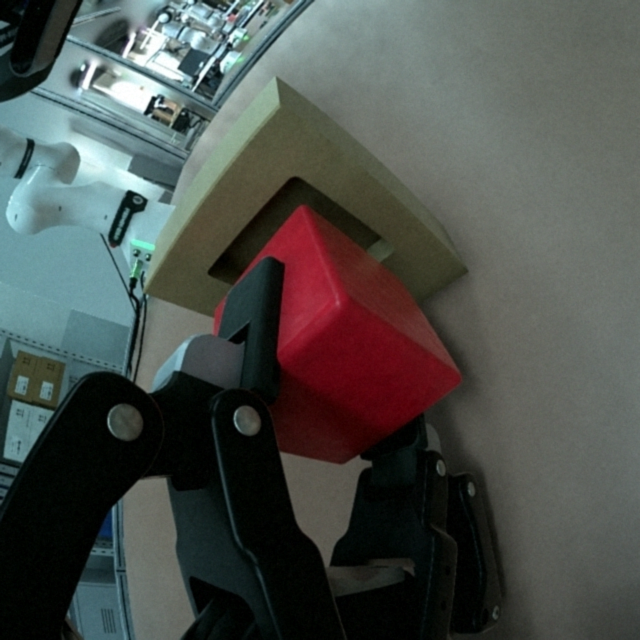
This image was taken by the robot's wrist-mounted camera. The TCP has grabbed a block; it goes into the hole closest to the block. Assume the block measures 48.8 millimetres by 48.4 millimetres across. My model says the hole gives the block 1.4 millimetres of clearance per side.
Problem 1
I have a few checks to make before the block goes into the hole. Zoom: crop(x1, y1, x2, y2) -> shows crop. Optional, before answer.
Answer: crop(110, 150, 500, 540)
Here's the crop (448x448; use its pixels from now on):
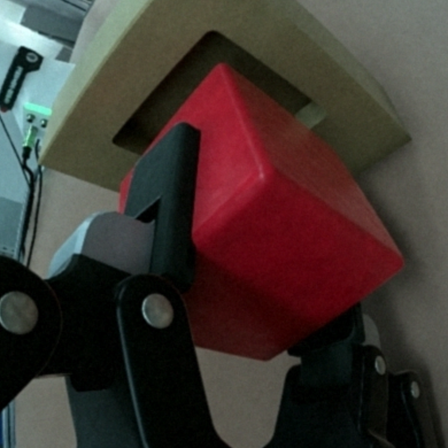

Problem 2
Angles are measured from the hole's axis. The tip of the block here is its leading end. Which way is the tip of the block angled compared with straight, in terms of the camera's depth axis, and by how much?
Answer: Away from the camera, 16°

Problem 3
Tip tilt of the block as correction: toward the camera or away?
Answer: As correction, the tip should be tilted 16° toward the camera.

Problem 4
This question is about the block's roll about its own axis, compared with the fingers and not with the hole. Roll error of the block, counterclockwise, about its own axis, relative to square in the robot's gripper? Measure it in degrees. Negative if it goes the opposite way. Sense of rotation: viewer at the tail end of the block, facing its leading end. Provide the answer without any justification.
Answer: 0

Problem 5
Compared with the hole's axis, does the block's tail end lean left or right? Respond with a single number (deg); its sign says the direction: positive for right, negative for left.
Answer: 4

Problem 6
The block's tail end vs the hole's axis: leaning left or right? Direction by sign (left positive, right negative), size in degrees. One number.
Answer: -4

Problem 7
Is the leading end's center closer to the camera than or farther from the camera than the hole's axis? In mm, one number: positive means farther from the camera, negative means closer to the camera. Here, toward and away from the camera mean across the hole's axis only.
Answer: 4

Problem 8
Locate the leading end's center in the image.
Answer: (229,165)

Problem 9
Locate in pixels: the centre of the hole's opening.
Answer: (220,126)

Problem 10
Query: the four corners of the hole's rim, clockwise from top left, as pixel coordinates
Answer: (211,26), (330,113), (226,190), (109,142)

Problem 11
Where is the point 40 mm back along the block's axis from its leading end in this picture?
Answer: (258,266)

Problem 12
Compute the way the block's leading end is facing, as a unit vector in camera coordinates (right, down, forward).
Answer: [-0.19, -0.63, 0.75]

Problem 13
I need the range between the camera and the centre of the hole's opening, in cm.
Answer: 12.0 cm
